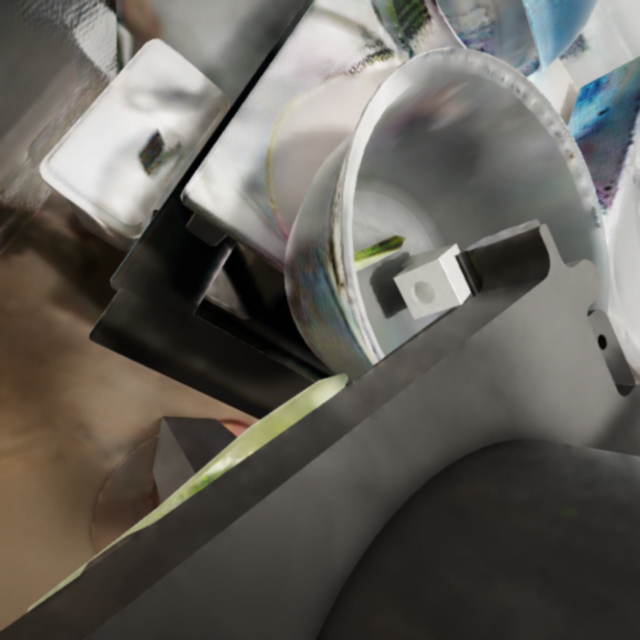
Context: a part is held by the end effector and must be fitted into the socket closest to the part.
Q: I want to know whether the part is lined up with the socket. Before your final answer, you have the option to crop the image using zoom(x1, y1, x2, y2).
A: zoom(230, 160, 510, 440)
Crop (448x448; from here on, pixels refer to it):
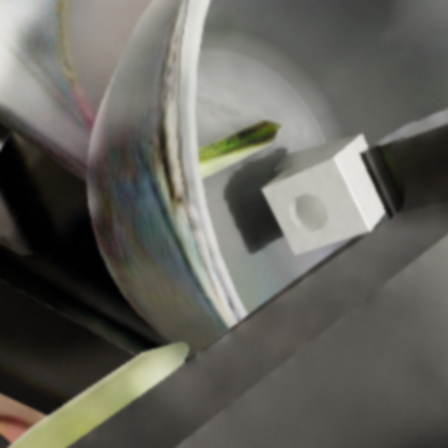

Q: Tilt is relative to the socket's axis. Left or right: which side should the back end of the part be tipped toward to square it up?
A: Right

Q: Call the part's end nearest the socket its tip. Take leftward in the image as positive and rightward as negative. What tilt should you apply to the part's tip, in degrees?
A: 4°

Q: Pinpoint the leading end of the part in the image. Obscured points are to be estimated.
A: (184, 347)

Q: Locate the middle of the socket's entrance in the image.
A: (308, 213)

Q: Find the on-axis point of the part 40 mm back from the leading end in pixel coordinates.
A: (98, 422)

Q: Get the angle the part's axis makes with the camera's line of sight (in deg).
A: 49°

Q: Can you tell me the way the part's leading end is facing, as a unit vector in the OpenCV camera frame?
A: [0.62, -0.40, 0.68]

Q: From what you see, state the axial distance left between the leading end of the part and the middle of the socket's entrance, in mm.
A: 117.8 mm

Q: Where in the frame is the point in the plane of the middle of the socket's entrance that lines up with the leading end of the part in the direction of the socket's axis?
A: (317, 215)

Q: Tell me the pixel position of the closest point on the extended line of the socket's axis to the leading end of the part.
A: (172, 342)
